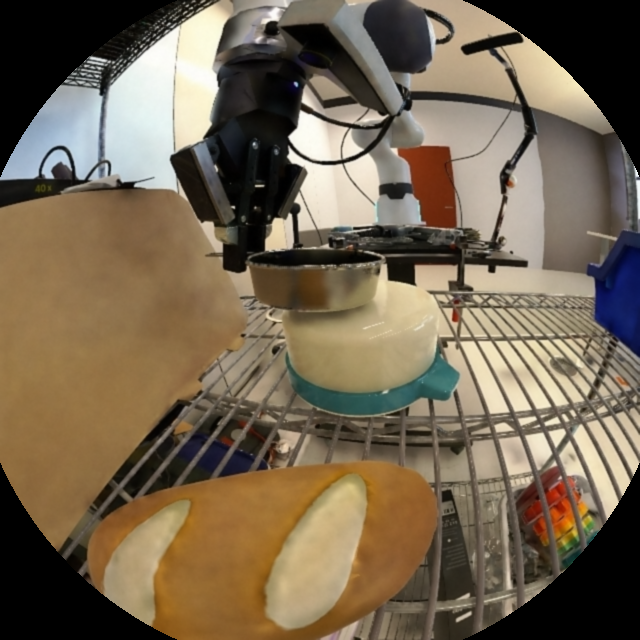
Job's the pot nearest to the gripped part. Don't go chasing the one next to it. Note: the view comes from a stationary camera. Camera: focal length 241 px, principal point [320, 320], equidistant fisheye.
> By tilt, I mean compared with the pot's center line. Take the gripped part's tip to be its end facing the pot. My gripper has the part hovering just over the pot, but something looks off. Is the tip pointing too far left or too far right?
Too far left.

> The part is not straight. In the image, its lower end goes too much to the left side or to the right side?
left
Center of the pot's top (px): [359, 297]
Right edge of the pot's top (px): [428, 291]
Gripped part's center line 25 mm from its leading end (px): [315, 258]
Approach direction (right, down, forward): [0.12, 0.92, 0.39]
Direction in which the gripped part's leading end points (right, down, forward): [0.00, 0.92, 0.39]
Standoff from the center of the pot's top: 7.4 mm
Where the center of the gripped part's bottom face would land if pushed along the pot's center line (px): [316, 301]
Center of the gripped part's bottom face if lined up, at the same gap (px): [358, 287]
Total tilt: 7°
